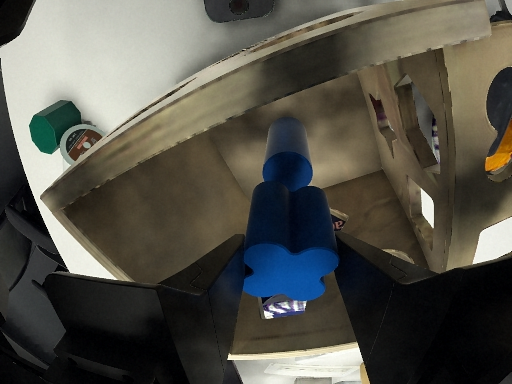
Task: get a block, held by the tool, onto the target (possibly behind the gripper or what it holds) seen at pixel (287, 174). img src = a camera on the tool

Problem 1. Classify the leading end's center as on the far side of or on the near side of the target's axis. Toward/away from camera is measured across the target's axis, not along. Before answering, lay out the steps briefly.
Leading end at [286, 212], target at [287, 174]
Gap along the axis ≈ 26.0 mm
Pushed straight on, it lands at [287, 183]
Its miss has a component of 8.5 px to the far side
Scale that way ≈ 1.45 px/mm
Offset = 8.5 / 1.45 = 5.9 mm
Answer: Far side
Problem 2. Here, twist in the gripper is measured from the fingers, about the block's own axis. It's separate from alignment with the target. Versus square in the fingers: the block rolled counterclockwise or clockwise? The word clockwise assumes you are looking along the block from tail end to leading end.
Clockwise
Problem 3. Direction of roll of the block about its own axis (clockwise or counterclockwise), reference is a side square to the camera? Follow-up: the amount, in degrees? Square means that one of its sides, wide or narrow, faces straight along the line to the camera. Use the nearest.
Clockwise, 10 deg
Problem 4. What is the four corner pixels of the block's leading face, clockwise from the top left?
[254, 177], [331, 187], [313, 241], [248, 233]
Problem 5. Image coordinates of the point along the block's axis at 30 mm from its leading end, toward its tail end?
[287, 258]
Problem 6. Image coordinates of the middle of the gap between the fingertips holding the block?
[283, 244]
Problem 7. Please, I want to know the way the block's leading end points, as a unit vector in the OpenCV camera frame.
[0.09, -0.58, 0.81]
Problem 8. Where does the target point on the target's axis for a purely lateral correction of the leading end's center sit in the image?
[287, 203]
